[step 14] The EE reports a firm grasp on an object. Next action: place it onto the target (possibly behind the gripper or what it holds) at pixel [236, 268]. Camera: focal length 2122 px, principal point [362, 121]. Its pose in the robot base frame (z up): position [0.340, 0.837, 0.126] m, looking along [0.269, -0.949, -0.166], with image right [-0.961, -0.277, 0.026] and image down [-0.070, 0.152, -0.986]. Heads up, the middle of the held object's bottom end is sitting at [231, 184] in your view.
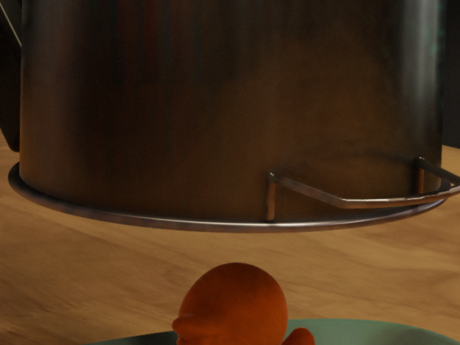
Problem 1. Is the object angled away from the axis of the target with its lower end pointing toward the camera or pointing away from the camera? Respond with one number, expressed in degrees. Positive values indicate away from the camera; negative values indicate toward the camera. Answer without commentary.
0

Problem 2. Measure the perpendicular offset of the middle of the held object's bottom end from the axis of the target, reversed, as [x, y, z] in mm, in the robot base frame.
[-2.1, 1.3, 0.0]

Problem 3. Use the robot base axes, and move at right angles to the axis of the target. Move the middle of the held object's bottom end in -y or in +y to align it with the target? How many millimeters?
+y, 1.3 mm

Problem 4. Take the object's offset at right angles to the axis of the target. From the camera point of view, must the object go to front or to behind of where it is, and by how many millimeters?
To front, 1.9 mm

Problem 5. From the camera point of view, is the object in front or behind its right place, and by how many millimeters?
Behind, 1.9 mm

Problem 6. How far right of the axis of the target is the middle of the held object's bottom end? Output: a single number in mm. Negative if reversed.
-1.5

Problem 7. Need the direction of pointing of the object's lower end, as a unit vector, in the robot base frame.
[0.01, 0.00, -1.00]

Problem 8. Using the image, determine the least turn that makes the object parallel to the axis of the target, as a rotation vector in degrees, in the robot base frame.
[0, 1, 0]
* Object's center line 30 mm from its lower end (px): [234, 48]
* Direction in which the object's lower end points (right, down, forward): [-0.04, 0.98, 0.17]
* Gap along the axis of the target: 18.5 mm
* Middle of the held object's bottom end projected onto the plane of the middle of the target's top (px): [229, 266]
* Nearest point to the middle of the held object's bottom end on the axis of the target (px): [237, 186]
